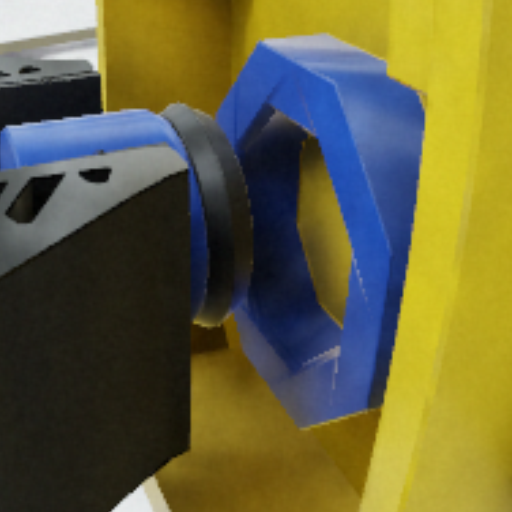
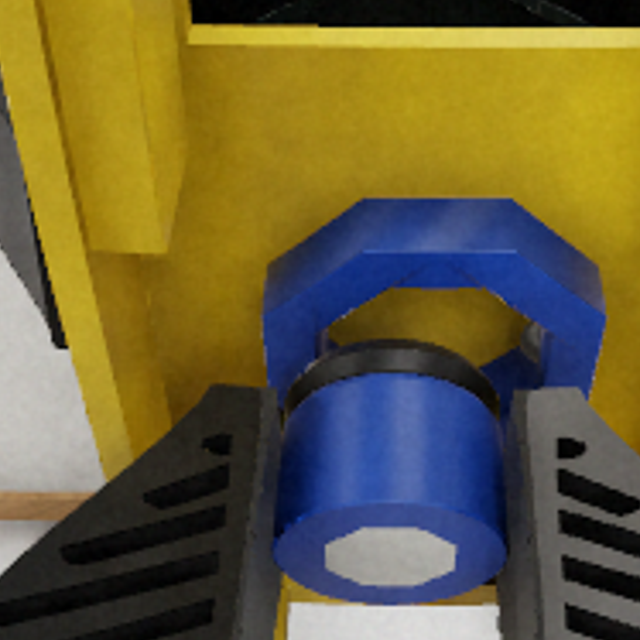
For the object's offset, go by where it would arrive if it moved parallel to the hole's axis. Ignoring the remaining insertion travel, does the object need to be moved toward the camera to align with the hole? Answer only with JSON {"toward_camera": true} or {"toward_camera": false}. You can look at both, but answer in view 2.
{"toward_camera": false}
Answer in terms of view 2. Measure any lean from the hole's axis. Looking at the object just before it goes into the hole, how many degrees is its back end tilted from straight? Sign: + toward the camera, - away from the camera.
-2°
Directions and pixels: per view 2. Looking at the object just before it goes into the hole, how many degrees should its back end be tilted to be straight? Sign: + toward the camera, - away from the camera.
+2°
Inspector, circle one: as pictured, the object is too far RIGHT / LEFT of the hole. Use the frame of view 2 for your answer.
Left
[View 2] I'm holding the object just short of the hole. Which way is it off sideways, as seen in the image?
Left.
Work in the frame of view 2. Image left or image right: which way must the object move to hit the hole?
Image right
